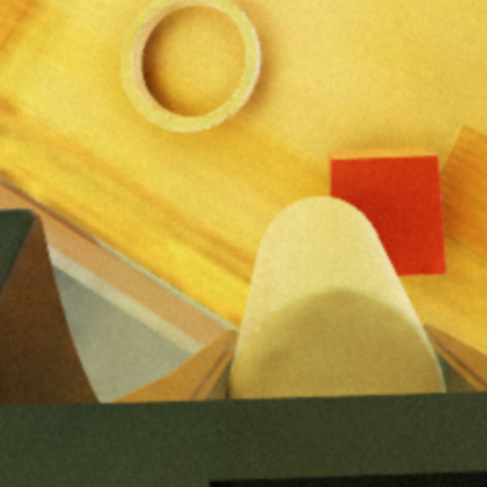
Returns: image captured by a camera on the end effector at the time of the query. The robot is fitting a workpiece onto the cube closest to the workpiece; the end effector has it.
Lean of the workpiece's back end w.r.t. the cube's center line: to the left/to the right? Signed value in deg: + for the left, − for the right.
-1
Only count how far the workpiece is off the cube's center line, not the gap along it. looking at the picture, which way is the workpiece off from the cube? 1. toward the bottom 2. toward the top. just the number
1
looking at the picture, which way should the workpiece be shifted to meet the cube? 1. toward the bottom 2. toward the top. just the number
2
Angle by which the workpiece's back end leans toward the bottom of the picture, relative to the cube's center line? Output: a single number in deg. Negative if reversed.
+1
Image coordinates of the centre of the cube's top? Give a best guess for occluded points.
x=387, y=216
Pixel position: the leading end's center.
x=320, y=265
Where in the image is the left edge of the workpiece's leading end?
x=256, y=265
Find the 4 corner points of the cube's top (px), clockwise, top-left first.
x=329, y=158, x=439, y=154, x=447, y=275, x=333, y=280
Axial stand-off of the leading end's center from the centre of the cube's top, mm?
Unclear from nearly end-on: probably 13 to 39 mm. A side view would settle it.
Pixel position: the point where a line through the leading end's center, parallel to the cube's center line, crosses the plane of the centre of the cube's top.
x=318, y=245
